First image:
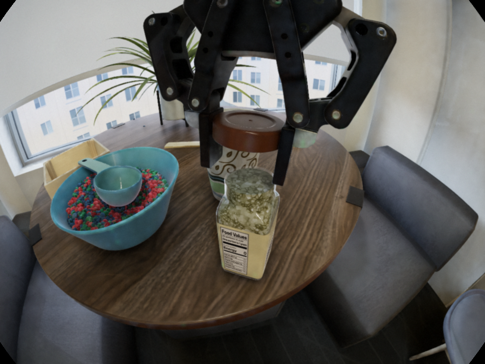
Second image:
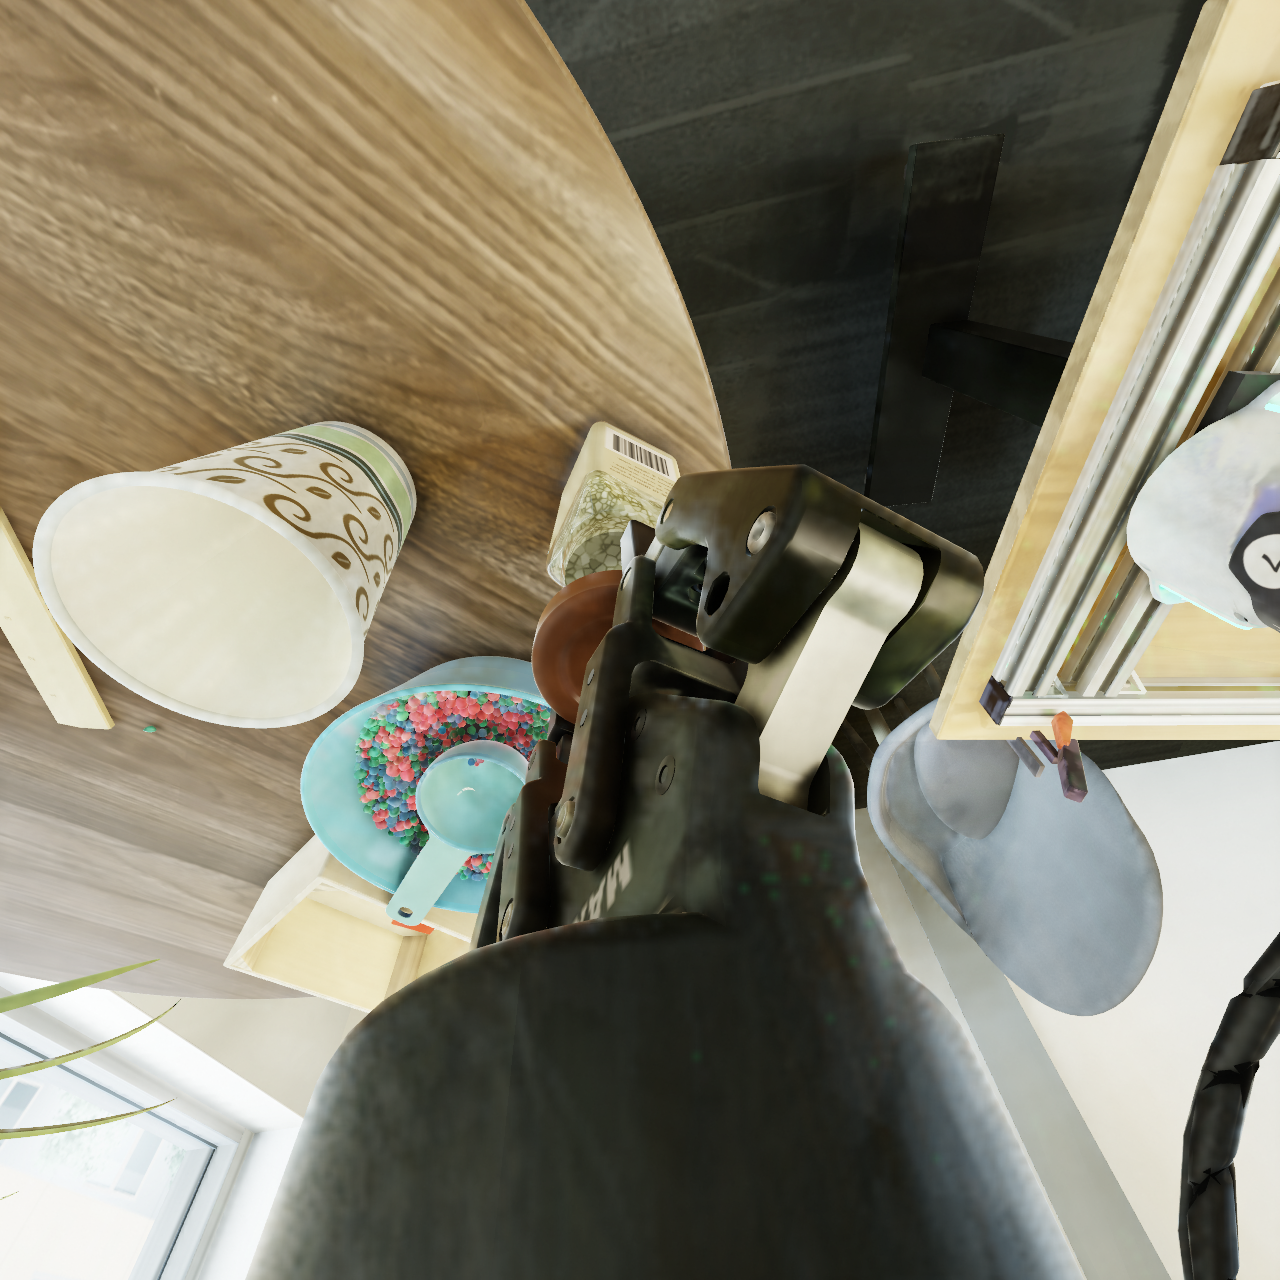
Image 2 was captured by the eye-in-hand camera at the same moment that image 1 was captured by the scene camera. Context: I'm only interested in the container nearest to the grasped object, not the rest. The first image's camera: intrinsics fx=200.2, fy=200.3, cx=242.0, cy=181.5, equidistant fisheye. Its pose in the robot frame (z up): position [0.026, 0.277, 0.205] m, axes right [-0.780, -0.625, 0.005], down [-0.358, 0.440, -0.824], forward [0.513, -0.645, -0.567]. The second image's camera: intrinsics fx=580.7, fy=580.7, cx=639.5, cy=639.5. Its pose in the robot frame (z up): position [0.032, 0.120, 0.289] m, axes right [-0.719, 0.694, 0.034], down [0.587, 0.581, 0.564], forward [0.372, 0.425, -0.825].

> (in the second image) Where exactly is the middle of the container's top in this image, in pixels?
(618, 583)
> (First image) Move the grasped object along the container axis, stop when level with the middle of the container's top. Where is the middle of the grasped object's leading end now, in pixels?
(247, 178)
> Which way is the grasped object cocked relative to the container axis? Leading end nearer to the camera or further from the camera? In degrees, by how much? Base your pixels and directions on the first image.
Further, 1 degree
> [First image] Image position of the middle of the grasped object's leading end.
(248, 136)
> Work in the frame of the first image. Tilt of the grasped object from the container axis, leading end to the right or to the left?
Left
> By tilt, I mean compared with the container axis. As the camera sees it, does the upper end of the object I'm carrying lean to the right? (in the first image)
Yes
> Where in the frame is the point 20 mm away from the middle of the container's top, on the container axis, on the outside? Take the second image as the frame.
(618, 617)
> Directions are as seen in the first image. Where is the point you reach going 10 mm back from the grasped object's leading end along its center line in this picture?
(250, 121)
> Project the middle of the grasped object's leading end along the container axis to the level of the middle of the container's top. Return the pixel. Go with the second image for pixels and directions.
(617, 589)
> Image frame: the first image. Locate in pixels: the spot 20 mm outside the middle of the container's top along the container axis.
(251, 152)
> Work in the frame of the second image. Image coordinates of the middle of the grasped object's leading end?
(617, 645)
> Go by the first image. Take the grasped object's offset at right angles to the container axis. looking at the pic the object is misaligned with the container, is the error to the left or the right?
to the left
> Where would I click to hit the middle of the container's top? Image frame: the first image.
(250, 178)
